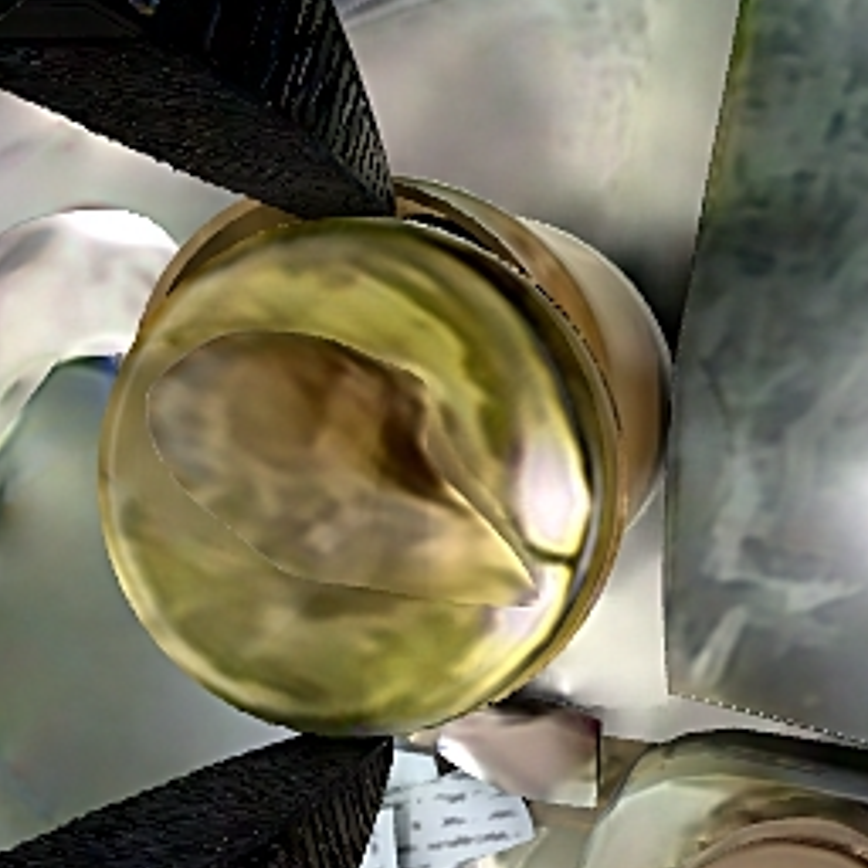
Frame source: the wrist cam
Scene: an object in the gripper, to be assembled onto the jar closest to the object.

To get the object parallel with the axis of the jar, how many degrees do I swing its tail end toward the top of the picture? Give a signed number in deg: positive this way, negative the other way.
-5.9

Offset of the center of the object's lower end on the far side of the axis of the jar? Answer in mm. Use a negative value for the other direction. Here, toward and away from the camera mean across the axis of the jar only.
-7.6

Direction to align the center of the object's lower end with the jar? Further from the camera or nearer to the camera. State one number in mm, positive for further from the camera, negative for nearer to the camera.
+7.6

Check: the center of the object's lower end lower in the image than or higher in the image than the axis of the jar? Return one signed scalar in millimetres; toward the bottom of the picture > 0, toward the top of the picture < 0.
+12.7
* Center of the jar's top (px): (349, 407)
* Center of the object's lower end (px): (379, 479)
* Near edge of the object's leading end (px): (627, 452)
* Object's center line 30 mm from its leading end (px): (276, 475)
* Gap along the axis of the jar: 8.5 mm
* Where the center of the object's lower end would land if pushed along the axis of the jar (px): (402, 474)
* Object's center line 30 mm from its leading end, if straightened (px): (277, 497)
